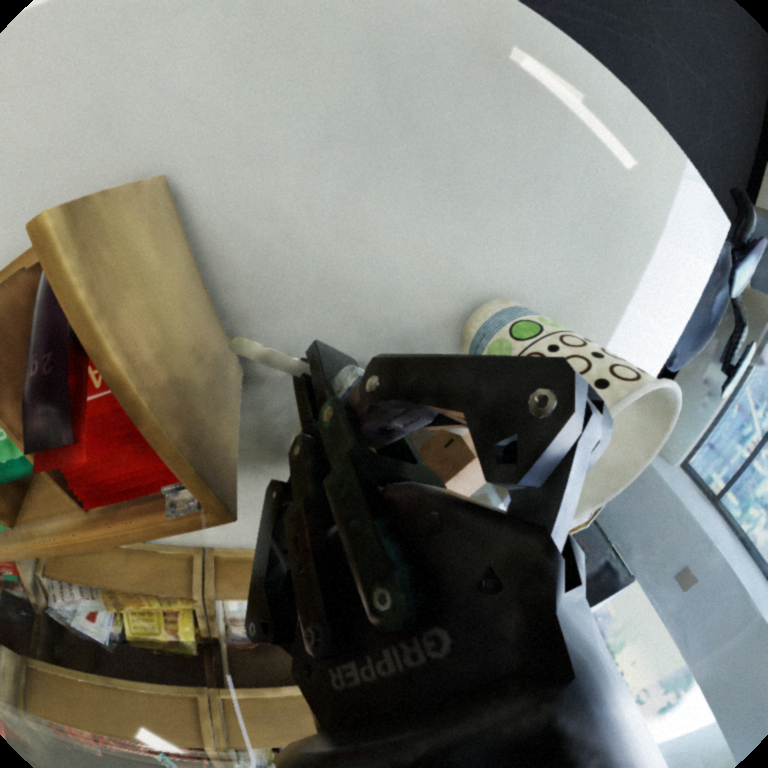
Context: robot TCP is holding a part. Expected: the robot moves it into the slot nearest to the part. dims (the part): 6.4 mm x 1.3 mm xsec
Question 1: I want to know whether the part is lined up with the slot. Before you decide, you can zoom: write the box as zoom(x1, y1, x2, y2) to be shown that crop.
zoom(400, 390, 500, 490)
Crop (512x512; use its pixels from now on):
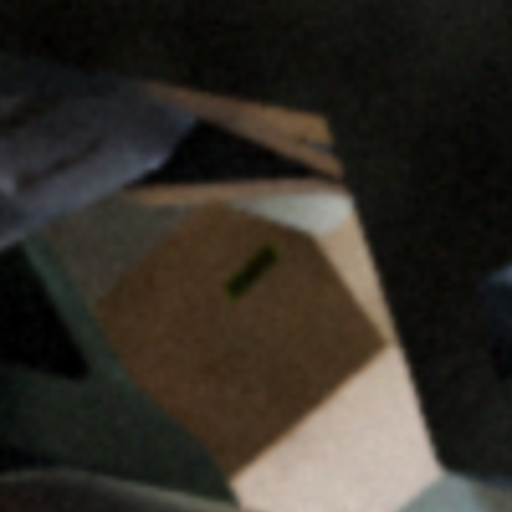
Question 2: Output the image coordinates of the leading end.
(343, 215)
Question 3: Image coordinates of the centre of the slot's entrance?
(251, 272)
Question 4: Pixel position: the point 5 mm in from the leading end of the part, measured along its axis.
(319, 206)
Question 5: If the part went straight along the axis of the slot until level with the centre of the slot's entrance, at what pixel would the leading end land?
(348, 216)
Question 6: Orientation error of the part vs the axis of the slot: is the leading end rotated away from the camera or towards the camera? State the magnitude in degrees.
Unclear from this view: somewhere between 13° towards and 15° away. I'd look again from closer, or from another side.
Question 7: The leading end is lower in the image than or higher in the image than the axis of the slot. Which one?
Higher
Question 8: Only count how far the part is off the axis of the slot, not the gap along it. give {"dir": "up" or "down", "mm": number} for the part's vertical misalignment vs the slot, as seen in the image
{"dir": "up", "mm": 9.6}
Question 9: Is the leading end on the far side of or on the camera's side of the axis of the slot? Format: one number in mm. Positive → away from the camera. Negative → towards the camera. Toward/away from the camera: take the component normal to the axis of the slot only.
-9.8
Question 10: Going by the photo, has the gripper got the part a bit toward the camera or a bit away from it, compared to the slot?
A bit toward the camera, 9.8 mm.
